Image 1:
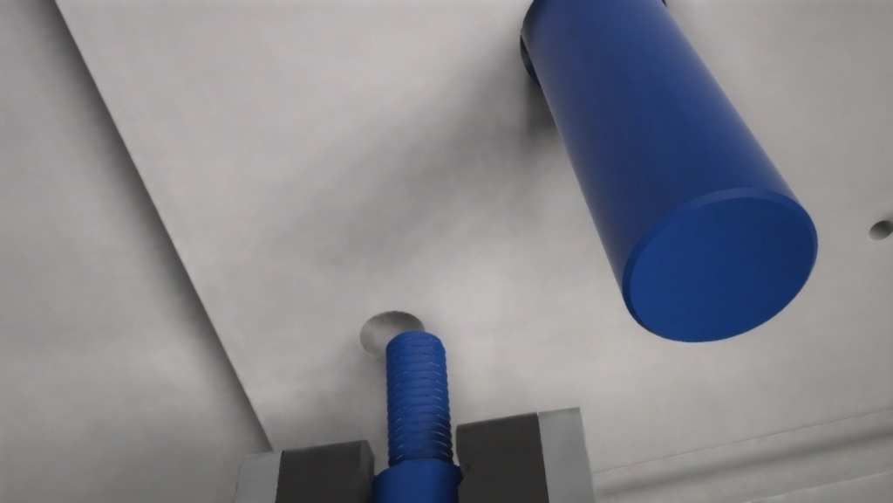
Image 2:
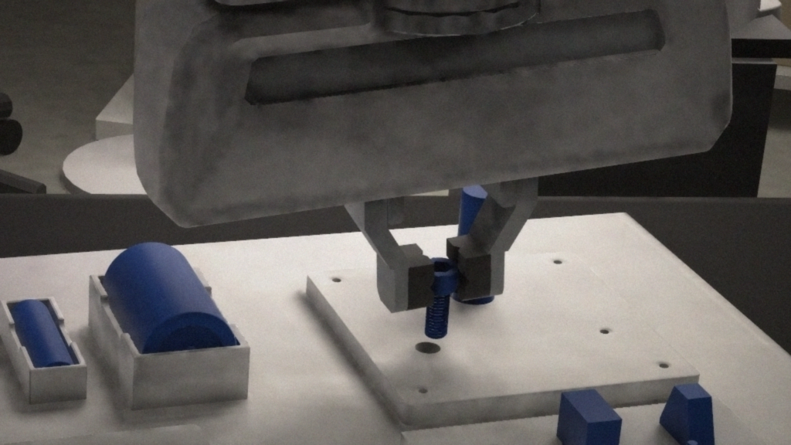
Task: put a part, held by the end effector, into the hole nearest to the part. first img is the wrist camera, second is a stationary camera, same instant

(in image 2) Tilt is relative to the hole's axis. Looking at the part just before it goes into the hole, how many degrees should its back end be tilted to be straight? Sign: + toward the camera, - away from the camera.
-10.0°
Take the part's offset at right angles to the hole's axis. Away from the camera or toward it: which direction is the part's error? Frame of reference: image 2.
Away from the camera.
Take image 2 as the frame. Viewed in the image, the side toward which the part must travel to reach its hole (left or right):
Left
